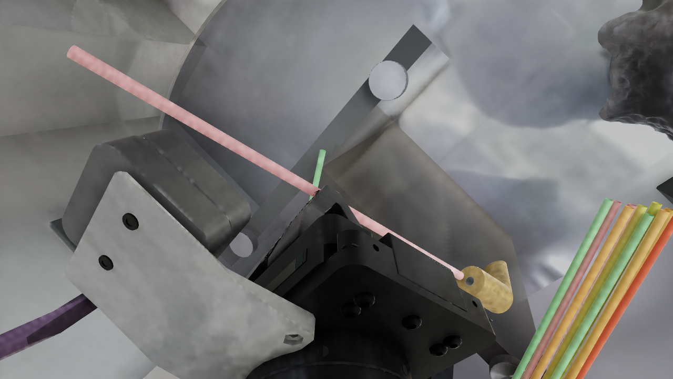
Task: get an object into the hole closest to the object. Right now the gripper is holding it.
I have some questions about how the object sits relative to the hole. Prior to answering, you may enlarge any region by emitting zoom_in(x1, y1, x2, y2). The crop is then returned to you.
zoom_in(420, 240, 520, 340)
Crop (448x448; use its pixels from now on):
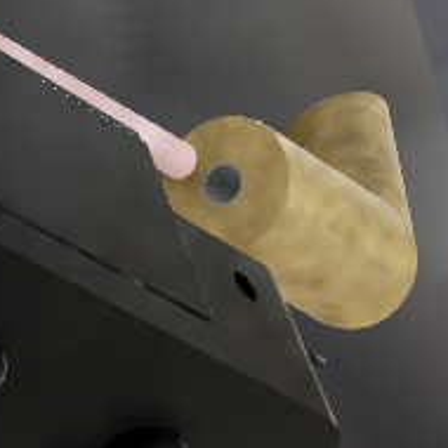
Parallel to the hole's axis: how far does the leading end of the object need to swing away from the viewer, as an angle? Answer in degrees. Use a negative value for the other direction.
3
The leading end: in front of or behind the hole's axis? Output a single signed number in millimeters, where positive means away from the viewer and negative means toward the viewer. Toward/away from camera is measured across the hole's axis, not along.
-0.6
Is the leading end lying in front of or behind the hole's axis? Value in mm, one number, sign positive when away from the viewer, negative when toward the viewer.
-0.6
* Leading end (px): (181, 161)
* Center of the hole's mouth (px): (223, 184)
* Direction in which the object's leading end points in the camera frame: [0.78, 0.47, 0.41]
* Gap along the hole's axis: 12.4 mm
